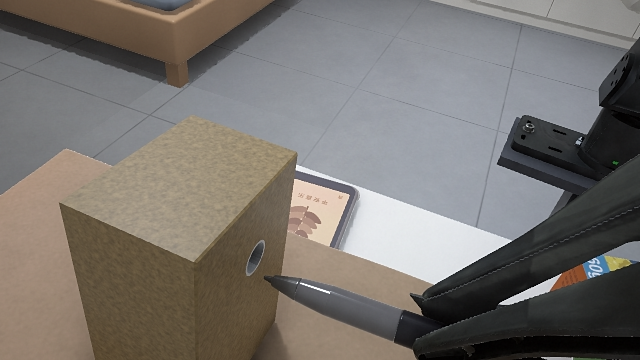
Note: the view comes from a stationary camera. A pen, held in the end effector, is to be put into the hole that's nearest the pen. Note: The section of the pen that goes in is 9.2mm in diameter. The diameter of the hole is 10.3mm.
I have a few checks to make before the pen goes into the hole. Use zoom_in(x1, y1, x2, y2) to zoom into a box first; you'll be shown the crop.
zoom_in(210, 170, 360, 320)
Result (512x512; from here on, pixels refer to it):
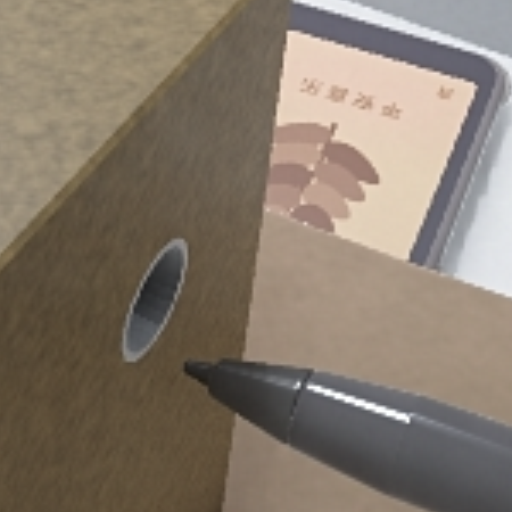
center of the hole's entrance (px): (155, 299)
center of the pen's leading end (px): (182, 364)
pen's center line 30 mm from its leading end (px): (495, 478)
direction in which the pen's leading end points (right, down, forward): [-0.93, -0.27, 0.26]
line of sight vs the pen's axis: 72°
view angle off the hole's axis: 72°
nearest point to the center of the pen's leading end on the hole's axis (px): (197, 317)
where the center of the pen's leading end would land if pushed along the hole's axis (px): (141, 346)
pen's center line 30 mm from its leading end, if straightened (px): (490, 498)
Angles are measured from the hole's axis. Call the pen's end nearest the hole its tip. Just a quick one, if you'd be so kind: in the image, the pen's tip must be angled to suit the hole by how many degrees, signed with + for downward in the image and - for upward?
-3°
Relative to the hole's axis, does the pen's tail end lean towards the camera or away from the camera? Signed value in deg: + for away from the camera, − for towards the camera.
-2
